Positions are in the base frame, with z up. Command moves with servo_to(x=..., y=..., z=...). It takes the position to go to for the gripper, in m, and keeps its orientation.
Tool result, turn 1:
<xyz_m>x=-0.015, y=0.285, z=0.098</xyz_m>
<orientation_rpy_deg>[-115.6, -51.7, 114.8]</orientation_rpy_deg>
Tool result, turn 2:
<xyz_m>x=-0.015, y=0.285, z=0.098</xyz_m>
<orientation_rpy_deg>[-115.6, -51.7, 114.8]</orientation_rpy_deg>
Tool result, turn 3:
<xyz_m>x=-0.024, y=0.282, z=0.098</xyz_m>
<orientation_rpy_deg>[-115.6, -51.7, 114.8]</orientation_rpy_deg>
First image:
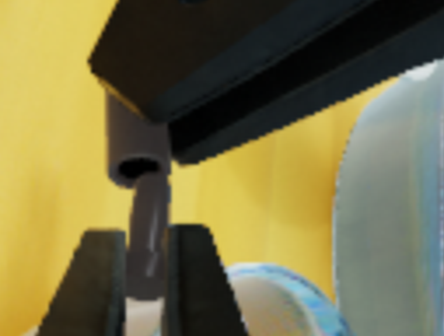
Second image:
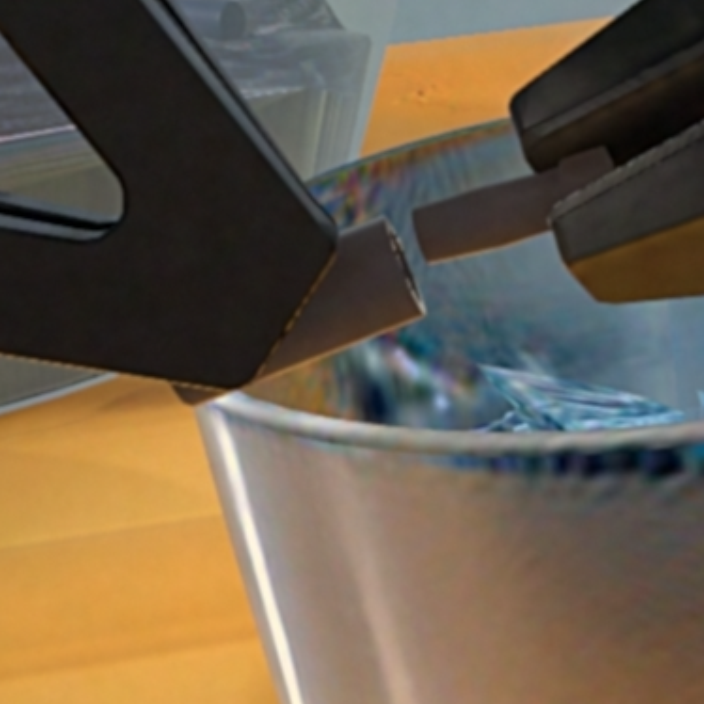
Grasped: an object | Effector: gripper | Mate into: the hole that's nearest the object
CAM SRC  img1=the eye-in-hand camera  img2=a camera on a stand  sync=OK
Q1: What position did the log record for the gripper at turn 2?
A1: x=-0.015, y=0.285, z=0.098
